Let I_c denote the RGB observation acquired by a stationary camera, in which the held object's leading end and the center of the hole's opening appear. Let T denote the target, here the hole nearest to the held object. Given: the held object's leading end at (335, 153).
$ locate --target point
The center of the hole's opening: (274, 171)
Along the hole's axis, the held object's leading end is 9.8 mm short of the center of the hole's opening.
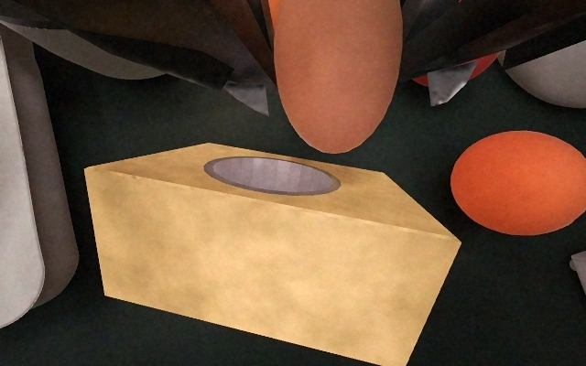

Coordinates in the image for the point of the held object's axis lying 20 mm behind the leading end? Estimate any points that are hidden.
(334, 95)
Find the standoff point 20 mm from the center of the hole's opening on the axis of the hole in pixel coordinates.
(281, 116)
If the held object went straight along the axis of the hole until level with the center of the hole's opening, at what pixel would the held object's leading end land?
(330, 178)
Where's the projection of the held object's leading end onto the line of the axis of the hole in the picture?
(277, 145)
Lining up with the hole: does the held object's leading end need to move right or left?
Left
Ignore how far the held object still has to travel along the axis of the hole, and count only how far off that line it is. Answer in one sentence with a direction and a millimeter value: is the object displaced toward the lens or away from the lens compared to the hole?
It is displaced 2 mm away from the lens.
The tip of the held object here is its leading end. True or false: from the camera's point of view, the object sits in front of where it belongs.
False
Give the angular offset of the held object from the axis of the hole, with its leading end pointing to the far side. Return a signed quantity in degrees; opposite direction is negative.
-2
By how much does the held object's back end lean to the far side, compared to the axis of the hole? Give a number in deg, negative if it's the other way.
2
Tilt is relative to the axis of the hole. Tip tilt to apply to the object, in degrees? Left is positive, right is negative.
+12°
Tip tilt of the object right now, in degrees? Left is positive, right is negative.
-12°
